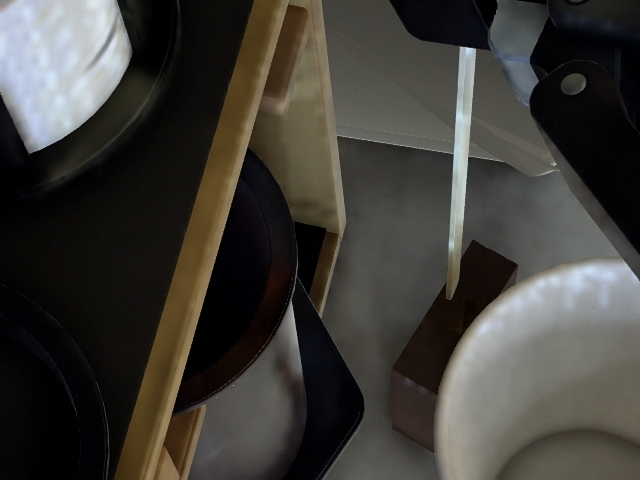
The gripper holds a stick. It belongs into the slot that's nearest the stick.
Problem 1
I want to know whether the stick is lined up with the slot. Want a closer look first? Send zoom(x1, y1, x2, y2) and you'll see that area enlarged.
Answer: zoom(380, 240, 500, 360)
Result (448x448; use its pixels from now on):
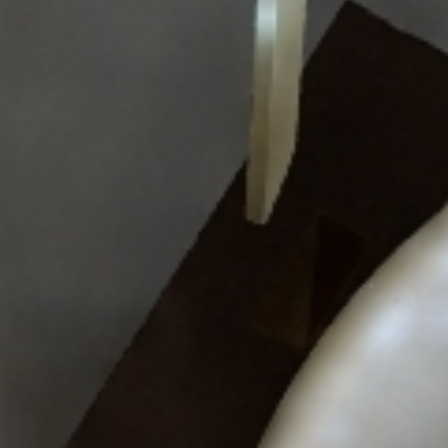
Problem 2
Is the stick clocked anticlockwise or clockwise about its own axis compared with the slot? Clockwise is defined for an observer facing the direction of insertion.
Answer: anticlockwise
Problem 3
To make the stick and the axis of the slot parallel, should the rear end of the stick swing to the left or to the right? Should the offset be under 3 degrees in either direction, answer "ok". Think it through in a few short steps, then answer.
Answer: Lower end at (269, 188)
30 mm back along its center line: (279, 39)
If it were straight, that would be at (280, 39)
The difference has a component of 1.2 px to the left
At about 15.08 px/mm, that's 1.2 / 15.08 = 0.1 mm
Its rear end leans asin(0.1 / 30) = 0° that way
So: ok
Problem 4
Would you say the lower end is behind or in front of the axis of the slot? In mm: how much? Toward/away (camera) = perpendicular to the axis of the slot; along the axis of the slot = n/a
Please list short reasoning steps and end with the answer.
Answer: Lower end at (269, 188), slot at (311, 281)
Gap along the axis ≈ 8.6 mm
Pushed straight in, it lands at (267, 227)
Its miss has a component of 49.2 px away from the viewer
Scale that way ≈ 13.27 px/mm
Offset = 49.2 / 13.27 = 3.7 mm
So: behind, 3.7 mm
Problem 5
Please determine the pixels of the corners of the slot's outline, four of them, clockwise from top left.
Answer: (319, 212), (371, 241), (303, 350), (252, 321)
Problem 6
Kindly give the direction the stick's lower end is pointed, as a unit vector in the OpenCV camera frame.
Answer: [0.04, 0.35, 0.93]
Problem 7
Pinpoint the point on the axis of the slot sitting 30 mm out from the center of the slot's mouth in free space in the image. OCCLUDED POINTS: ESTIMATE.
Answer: (324, 140)
